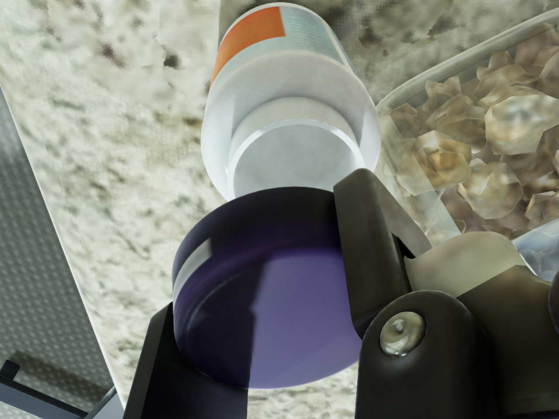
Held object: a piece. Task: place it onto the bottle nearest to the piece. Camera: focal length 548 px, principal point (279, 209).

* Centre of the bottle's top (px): (297, 184)
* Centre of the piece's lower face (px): (277, 266)
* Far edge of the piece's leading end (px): (284, 328)
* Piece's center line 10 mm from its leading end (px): (287, 307)
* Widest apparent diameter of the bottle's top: 140 px
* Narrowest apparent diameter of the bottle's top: 124 px
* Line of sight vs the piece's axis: 48.1 degrees
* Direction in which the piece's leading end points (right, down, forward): [-0.18, -0.65, 0.74]
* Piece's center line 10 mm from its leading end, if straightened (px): (280, 300)
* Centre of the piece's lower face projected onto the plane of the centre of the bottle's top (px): (272, 186)
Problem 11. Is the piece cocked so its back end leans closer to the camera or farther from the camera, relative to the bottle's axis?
Farther
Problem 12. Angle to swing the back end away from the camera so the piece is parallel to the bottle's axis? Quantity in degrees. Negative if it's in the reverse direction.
-11.7
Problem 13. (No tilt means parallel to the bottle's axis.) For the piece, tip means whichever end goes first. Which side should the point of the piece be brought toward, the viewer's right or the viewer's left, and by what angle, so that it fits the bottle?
The viewer's right, 6.9°
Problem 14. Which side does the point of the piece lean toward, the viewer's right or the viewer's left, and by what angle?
The viewer's left, 6.9°
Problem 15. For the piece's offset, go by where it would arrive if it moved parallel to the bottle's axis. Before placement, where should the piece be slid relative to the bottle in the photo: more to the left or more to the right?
It should be slid more to the right.
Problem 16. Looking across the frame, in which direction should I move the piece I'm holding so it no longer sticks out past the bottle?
To the right.
